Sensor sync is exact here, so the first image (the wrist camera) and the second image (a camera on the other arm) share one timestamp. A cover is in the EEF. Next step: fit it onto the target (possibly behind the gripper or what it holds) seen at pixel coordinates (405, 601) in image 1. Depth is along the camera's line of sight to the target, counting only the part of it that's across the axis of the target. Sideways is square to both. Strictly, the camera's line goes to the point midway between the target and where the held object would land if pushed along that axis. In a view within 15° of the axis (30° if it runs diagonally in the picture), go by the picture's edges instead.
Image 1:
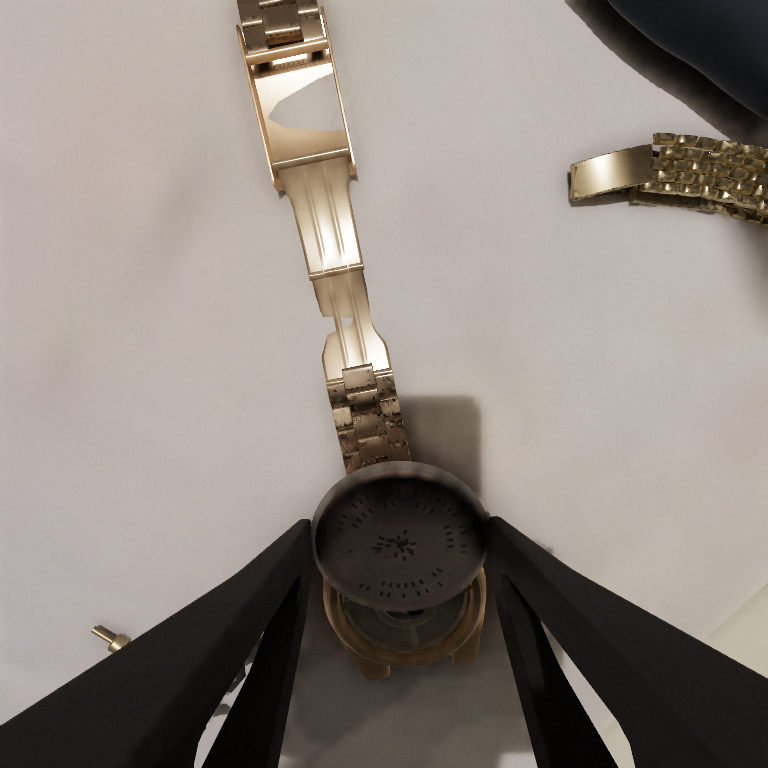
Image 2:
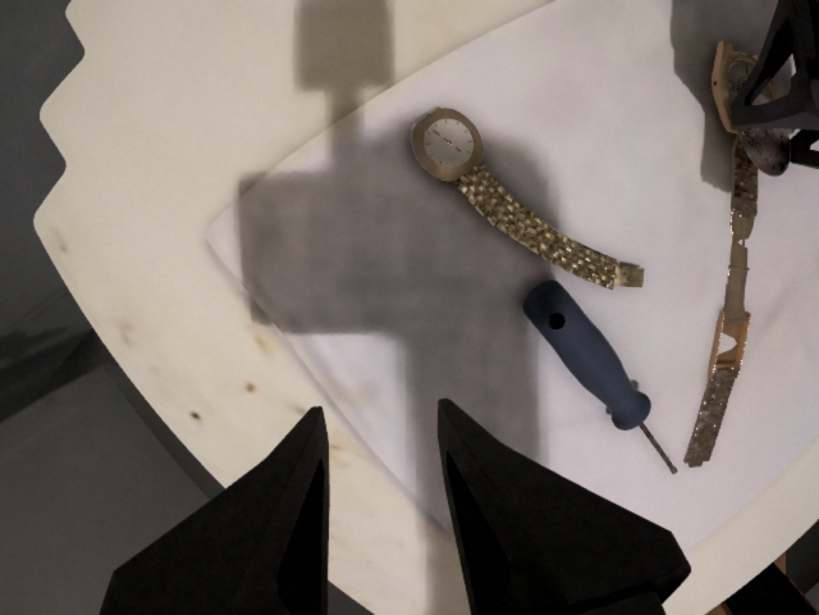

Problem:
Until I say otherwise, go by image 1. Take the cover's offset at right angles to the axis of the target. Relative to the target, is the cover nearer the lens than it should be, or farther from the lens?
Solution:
Nearer
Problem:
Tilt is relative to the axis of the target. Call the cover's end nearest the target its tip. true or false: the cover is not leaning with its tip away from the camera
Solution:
true
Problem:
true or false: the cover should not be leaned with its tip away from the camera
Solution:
false
